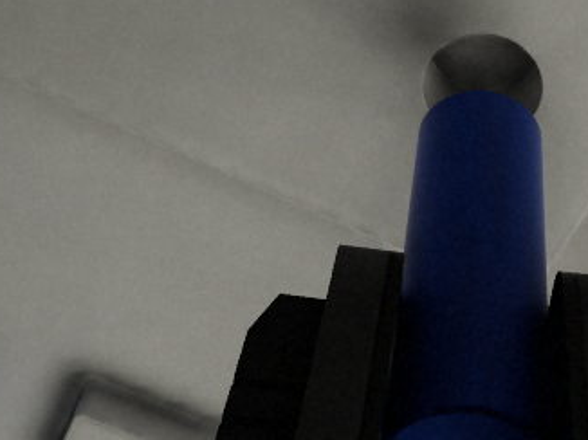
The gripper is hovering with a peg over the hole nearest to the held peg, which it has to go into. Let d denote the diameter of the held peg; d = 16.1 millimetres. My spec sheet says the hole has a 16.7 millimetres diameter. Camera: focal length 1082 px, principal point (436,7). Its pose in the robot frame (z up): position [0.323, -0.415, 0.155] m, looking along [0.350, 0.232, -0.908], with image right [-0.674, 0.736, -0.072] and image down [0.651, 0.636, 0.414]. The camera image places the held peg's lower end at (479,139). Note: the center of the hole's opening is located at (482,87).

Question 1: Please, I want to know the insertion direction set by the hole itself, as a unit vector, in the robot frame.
[0.00, 0.00, -1.00]
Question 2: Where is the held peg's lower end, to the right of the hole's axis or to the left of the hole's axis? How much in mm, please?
0 mm
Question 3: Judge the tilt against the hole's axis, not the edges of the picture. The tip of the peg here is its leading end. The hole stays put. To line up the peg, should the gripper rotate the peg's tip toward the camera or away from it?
Rotate the tip 6.2° away from the camera.
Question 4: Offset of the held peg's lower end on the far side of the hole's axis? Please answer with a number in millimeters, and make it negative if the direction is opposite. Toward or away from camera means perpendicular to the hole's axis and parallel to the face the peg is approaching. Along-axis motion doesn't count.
0
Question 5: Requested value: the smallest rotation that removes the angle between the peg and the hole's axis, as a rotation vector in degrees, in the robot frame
[5, -4, 0]
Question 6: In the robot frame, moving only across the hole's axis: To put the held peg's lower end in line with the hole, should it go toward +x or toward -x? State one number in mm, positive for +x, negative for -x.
0
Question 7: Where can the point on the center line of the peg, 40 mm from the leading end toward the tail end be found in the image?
(468,388)
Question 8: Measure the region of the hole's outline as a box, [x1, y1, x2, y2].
[422, 34, 542, 138]
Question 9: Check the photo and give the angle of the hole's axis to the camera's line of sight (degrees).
28.7°
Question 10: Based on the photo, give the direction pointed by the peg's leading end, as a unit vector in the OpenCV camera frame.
[0.06, -0.51, 0.86]
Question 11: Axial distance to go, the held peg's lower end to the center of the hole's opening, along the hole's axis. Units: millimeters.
13 mm
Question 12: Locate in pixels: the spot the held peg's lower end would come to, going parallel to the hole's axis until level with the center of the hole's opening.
(483,89)
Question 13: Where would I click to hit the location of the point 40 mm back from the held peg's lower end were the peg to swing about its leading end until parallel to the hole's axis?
(465,356)
